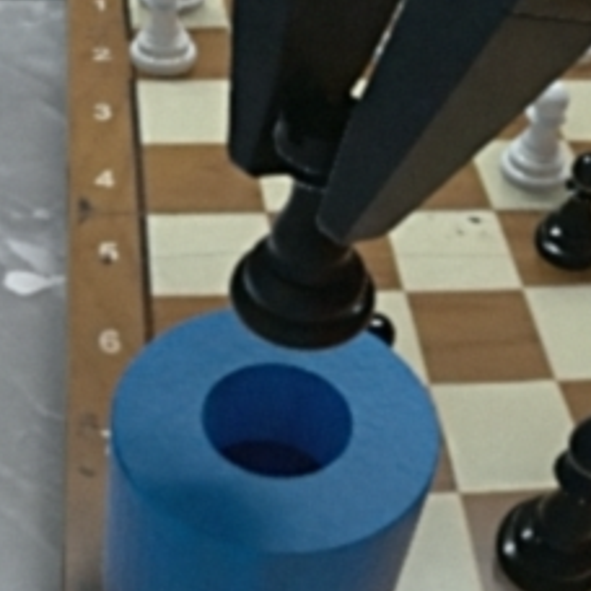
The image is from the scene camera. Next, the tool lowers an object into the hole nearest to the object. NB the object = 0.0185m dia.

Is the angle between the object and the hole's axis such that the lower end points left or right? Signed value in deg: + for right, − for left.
0

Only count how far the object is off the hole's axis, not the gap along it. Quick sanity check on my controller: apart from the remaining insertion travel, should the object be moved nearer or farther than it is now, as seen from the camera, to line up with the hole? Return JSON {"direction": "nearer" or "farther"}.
{"direction": "farther"}

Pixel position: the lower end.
[301, 302]

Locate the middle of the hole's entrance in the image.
[277, 418]

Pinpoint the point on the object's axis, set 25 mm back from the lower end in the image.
[325, 138]

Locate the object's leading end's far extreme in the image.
[308, 254]

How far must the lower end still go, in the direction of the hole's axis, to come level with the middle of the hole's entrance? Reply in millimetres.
24.7 mm

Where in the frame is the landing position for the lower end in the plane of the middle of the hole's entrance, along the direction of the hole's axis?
[278, 434]

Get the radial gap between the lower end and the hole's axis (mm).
3.0 mm
